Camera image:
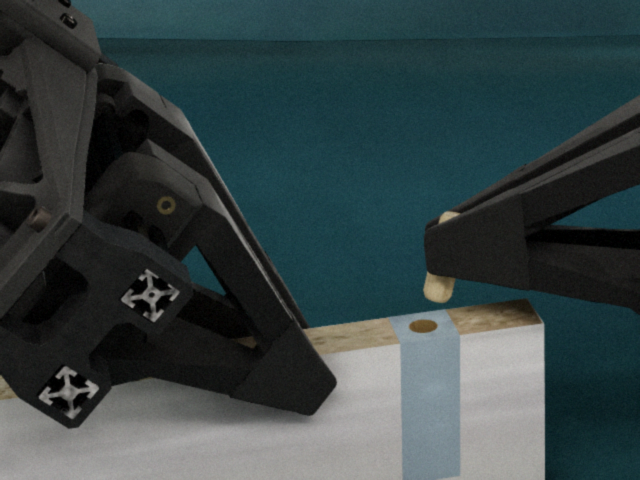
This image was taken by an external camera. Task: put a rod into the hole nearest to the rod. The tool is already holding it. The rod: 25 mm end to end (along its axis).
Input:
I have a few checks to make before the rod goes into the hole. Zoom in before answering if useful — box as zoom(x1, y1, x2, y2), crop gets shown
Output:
zoom(330, 170, 540, 380)
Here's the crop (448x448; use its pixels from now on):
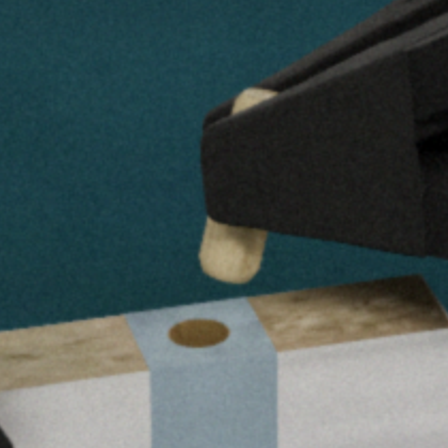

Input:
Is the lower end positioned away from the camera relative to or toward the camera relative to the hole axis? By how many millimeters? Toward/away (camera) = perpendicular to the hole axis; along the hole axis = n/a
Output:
Away, 7 mm

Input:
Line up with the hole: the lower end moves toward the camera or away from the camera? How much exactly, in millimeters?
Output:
Toward, 7 mm

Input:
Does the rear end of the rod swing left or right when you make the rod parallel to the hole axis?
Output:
Left

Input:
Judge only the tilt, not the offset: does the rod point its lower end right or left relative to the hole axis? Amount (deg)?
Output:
Left, 15.0 degrees

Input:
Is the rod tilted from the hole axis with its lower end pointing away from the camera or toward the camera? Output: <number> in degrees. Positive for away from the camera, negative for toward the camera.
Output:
-7.8
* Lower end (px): (226, 273)
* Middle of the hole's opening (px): (198, 333)
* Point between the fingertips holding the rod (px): (246, 110)
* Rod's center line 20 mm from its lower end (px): (259, 131)
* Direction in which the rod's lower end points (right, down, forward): [-0.20, 0.93, 0.30]
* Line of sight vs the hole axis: 62.0 degrees
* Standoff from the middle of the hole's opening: 5 mm
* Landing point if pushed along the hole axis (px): (227, 305)
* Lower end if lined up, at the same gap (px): (197, 301)
